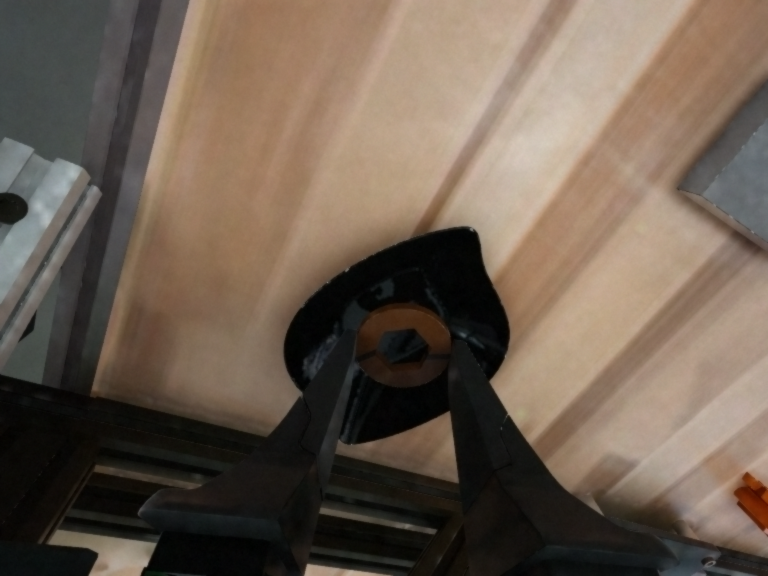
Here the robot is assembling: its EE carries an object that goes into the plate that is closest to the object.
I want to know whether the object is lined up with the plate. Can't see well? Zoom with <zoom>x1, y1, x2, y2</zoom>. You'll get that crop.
<zoom>160, 80, 580, 500</zoom>
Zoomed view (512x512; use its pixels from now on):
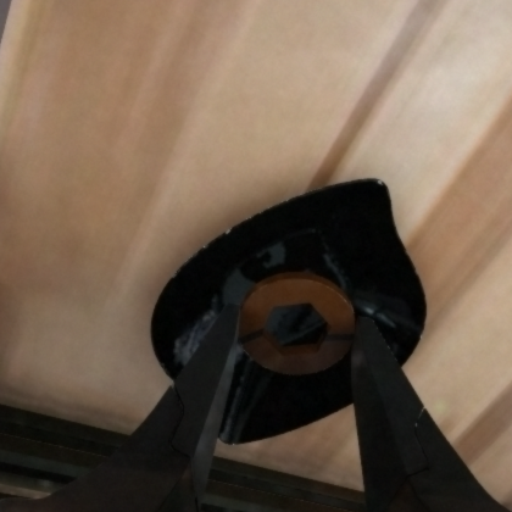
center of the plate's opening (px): [292, 331]
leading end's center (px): [295, 321]
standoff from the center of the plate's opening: 3.4 mm
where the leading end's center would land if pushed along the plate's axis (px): [294, 314]
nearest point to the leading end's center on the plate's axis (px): [294, 338]
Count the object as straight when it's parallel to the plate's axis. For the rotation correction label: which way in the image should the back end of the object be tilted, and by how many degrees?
Right, 9°
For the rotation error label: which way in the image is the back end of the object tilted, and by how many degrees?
Left, 9°
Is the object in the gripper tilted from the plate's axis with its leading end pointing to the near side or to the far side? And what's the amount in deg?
2° to the far side
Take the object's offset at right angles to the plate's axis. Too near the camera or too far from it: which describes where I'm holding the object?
Too near the camera.
